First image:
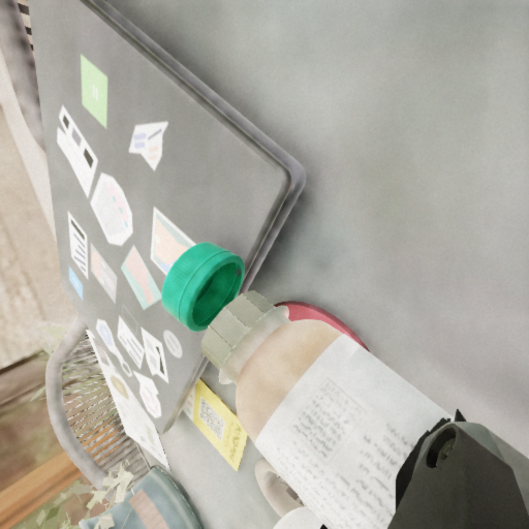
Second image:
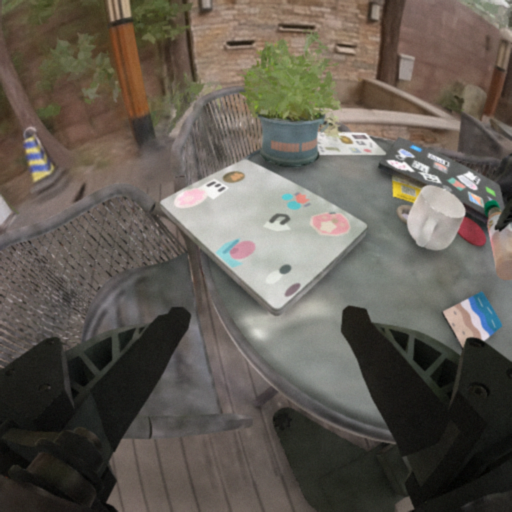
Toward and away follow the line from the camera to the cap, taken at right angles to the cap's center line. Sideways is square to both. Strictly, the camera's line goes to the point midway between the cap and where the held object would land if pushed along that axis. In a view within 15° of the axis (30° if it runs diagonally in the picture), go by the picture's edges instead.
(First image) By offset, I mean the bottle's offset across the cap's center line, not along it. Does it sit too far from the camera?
No.

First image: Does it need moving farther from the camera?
Yes.

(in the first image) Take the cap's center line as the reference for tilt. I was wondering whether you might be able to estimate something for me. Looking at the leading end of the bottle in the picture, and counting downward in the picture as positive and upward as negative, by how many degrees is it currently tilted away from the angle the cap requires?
-7.9°

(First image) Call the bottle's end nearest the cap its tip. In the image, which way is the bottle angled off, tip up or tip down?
Tip up

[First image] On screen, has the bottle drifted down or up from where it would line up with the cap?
Down
